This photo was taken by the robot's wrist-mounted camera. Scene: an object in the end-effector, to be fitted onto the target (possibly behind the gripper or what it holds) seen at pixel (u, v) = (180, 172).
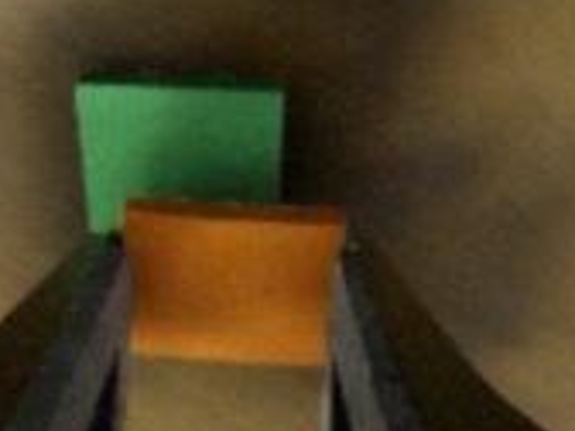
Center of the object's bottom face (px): [231, 278]
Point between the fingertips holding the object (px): [230, 279]
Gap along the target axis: 9.2 mm
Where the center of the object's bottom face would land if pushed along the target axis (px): [236, 228]
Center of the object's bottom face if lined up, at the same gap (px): [170, 220]

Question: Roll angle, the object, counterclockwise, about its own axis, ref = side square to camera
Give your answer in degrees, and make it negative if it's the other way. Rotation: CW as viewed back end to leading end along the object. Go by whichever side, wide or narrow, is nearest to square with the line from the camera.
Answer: 1.8

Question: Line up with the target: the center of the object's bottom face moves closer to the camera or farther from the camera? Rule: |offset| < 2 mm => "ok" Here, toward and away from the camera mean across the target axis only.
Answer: Closer

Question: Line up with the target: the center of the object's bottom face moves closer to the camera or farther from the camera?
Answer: Closer

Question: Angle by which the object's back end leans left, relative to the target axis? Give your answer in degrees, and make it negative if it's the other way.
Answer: -0.5

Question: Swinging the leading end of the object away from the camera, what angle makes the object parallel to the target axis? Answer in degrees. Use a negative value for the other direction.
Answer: 1.1

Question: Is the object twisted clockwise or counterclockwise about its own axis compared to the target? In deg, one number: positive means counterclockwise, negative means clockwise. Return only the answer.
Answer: -1.4

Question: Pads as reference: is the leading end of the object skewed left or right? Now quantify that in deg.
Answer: Hard to tell from this view: somewhere between 22.0 degrees left and 8.0 degrees right. I'd look again from closer, or from another side.

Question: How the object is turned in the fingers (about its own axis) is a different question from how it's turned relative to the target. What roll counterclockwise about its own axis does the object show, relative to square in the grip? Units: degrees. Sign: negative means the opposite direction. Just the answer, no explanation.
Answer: 0.0
